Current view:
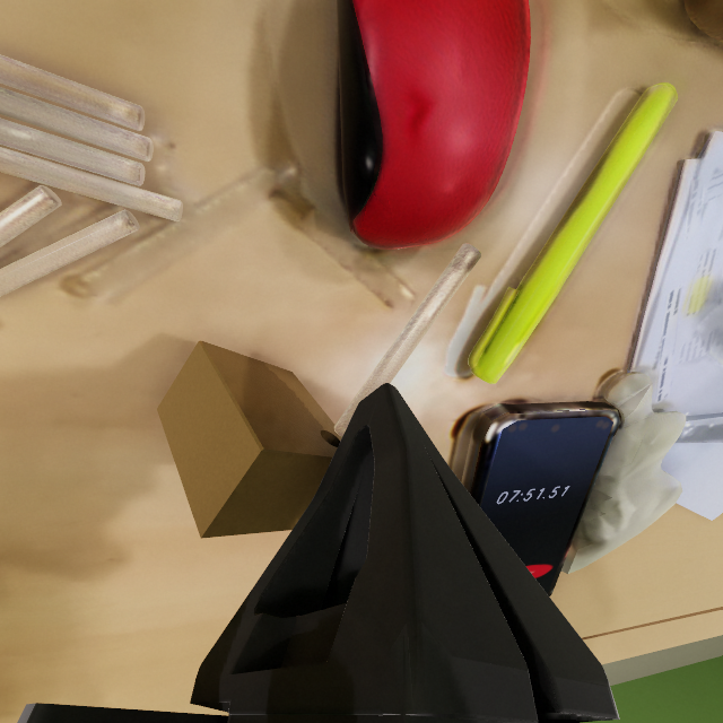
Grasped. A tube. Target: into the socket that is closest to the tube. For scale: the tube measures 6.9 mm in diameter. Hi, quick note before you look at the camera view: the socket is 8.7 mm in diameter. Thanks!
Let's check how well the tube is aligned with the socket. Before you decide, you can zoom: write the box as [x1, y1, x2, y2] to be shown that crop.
[300, 350, 420, 470]
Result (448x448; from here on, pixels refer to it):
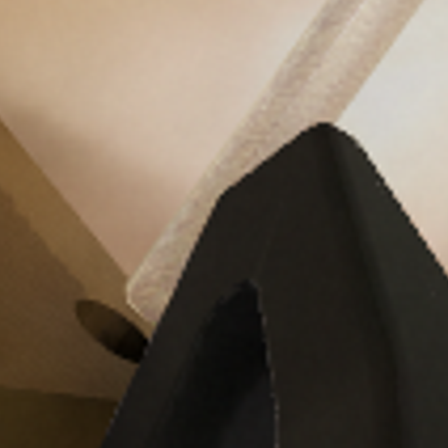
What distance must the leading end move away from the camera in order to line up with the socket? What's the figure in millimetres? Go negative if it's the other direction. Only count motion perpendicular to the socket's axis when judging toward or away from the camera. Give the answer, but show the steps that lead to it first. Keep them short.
Leading end at (153, 311), socket at (115, 331)
Gap along the axis ≈ 2.8 mm
Pushed straight in, it lands at (135, 336)
Its miss has a component of 8.4 px farther from the camera
Scale that way ≈ 4.21 px/mm
Offset = 8.4 / 4.21 = 2.0 mm
=> -2.0
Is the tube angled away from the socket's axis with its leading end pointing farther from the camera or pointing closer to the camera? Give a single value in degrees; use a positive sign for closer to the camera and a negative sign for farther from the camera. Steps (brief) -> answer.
If it were straight, the tube would be seen about 70° from end-on
It's seen about 71° from end-on
Its tail end leans 71 - 70 = 1° farther from the camera, so its leading end points closer to the camera
=> 1
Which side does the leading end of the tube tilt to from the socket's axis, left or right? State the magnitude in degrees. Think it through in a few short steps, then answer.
Leading end at (153, 311)
30 mm back along its center line: (348, 38)
If it were straight, that would be at (350, 40)
The difference has a component of 3.6 px left
At about 11.67 px/mm, that's 3.6 / 11.67 = 0.3 mm
Its tail end leans asin(0.3 / 30) = 1° that way, so its leading end points right
=> Right, 1°
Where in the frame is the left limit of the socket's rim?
(75, 301)
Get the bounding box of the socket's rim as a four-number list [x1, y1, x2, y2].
[74, 298, 155, 364]
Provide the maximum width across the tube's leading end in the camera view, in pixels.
76 px
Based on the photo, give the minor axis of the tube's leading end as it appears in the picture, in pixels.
25 px
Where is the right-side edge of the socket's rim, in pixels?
(154, 361)
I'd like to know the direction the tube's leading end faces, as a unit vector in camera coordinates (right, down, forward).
[-0.57, 0.81, 0.14]
